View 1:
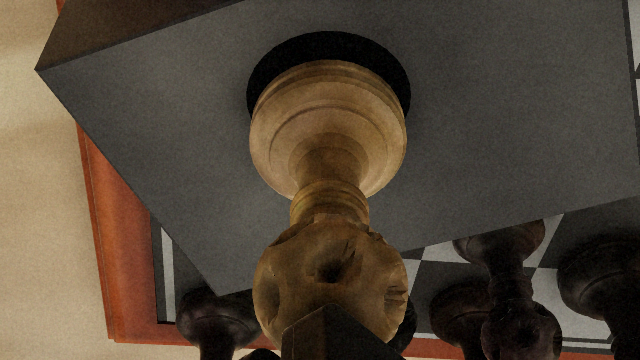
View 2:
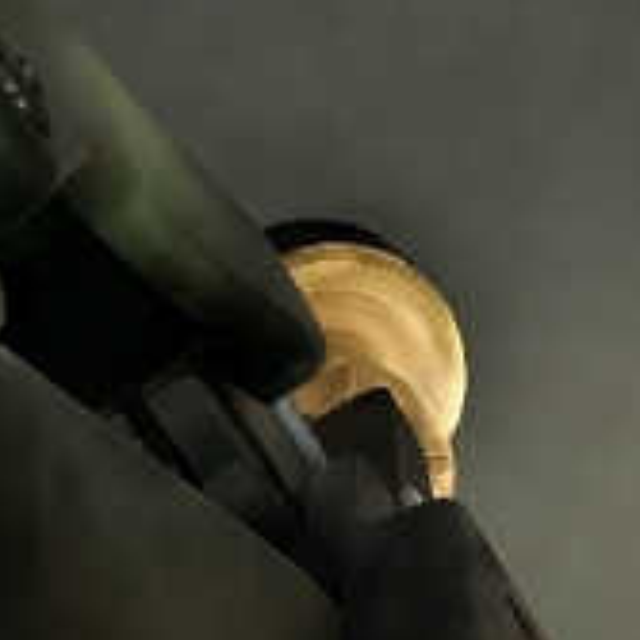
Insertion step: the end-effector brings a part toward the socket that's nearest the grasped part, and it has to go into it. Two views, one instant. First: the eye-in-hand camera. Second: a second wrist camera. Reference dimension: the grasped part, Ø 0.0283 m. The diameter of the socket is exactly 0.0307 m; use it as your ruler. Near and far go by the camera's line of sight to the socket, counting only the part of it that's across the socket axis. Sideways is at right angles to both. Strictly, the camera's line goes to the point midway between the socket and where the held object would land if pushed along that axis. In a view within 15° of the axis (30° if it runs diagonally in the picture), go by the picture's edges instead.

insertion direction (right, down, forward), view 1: [0.00, -0.70, 0.71]
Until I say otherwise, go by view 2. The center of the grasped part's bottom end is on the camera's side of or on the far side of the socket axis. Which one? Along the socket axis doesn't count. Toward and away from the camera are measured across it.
far side
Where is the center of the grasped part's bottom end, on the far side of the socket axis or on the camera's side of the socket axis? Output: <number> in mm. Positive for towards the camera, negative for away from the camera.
-2
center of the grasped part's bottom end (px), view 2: (337, 365)
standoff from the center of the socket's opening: 4 mm
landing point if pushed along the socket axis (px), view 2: (332, 356)
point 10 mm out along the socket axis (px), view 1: (329, 136)
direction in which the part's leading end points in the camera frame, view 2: [-0.05, -0.06, 1.00]
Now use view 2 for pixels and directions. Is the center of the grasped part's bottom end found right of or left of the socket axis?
right
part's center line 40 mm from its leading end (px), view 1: (333, 275)
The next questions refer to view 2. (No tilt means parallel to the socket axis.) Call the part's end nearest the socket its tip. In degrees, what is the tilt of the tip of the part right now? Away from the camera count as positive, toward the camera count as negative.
+6°
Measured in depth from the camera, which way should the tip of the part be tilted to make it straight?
Toward the camera
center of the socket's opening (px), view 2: (309, 351)
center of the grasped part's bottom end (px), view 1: (327, 125)
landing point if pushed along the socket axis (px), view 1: (327, 112)
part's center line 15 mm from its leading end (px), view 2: (337, 397)
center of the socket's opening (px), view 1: (328, 100)
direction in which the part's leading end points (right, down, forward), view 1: [-0.01, -0.59, 0.80]
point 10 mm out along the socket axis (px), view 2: (321, 374)
